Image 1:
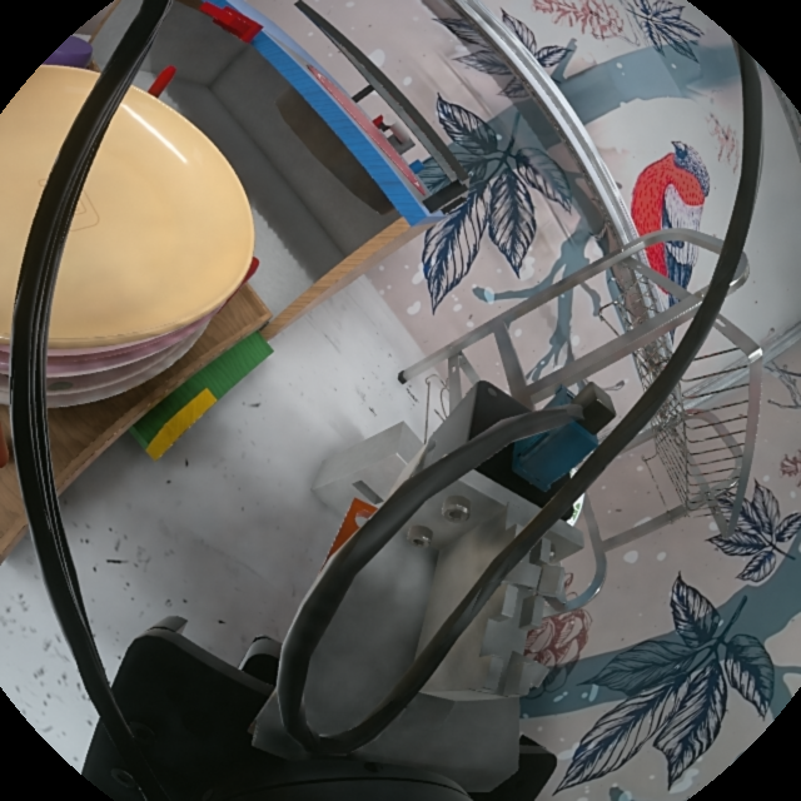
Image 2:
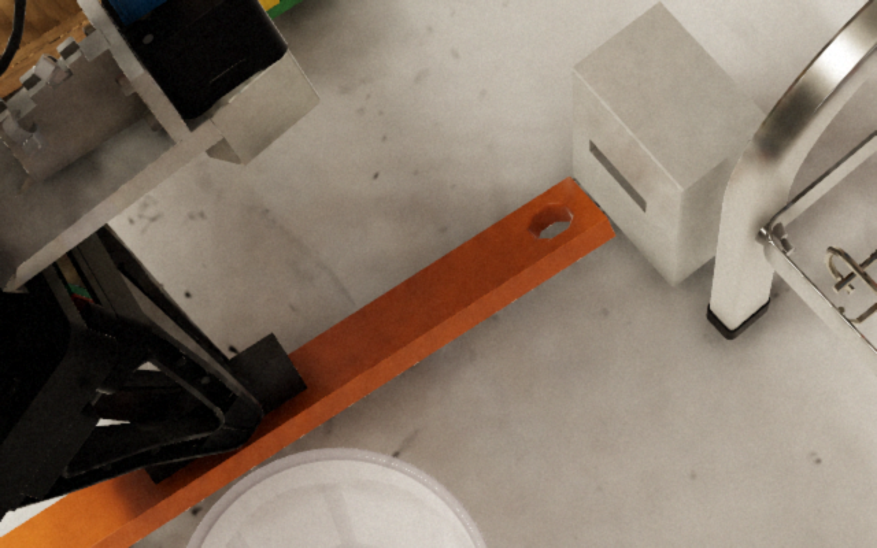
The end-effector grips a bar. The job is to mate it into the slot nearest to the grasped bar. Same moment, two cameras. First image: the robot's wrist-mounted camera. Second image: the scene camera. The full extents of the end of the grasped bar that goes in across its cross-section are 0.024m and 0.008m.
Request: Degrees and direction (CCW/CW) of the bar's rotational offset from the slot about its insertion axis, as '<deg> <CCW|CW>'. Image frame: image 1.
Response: 31.2 CCW
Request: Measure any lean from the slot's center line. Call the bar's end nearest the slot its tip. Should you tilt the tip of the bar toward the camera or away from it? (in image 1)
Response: toward
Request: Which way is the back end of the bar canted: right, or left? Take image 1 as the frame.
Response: It's canted left.
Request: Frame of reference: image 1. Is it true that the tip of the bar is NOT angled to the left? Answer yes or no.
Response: yes
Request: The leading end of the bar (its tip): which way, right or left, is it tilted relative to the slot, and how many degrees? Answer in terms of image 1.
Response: Right, 6.6°
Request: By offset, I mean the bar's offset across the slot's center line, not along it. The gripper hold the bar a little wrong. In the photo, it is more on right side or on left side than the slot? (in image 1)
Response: Right side
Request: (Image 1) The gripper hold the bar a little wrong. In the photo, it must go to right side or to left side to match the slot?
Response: Left side
